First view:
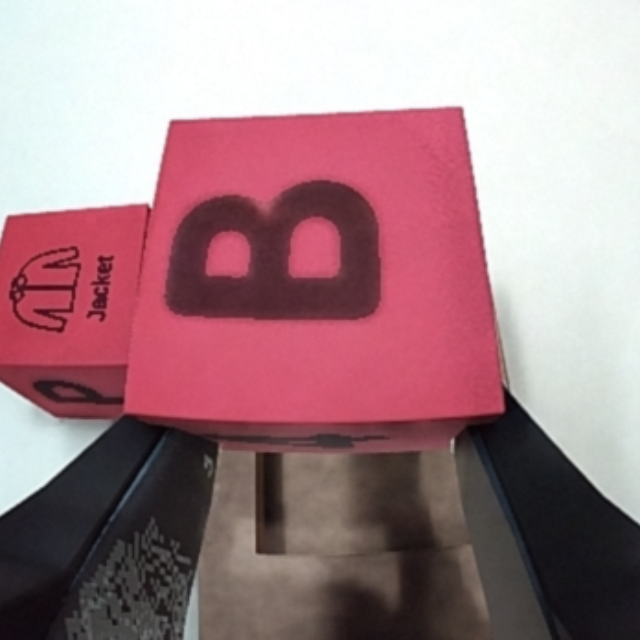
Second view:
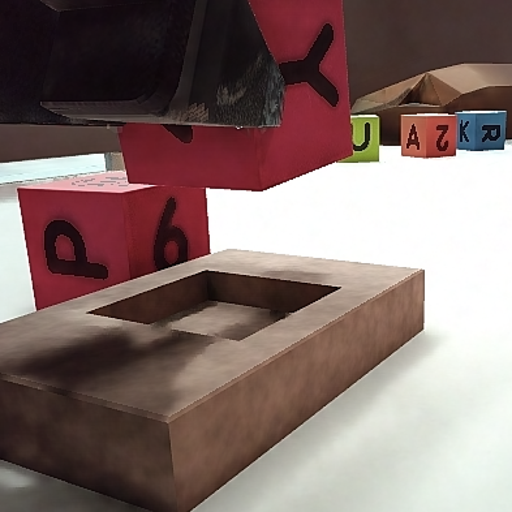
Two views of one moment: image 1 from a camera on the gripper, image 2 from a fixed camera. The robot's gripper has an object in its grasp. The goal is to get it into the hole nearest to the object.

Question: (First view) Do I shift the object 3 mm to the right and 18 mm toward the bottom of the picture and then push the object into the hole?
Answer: No. Tilt the object's rear end 6.0° toward the top of the picture, pivoting on its bottom. Roll it 2.1° anticlockwise, as seen from its rear end. Then make that move, and push it straight in.
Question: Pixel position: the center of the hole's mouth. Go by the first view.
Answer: (359, 453)
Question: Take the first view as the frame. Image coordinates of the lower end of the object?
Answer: (339, 341)
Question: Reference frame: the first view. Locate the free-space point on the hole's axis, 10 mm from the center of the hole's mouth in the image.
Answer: (357, 446)
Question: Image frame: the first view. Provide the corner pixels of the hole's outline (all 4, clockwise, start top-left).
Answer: (256, 362), (452, 350), (478, 542), (255, 554)
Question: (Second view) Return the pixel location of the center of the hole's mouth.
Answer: (219, 299)
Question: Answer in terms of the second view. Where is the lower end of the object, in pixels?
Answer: (244, 169)
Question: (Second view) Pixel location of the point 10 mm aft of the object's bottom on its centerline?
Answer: (240, 137)
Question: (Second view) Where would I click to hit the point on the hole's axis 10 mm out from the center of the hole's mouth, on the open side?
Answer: (217, 267)
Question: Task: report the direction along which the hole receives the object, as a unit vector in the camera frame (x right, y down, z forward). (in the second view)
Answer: [0.02, 0.95, 0.31]
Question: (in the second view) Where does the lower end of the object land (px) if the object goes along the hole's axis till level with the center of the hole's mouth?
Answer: (251, 284)
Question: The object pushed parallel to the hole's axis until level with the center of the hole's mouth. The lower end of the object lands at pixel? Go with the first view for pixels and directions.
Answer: (351, 389)
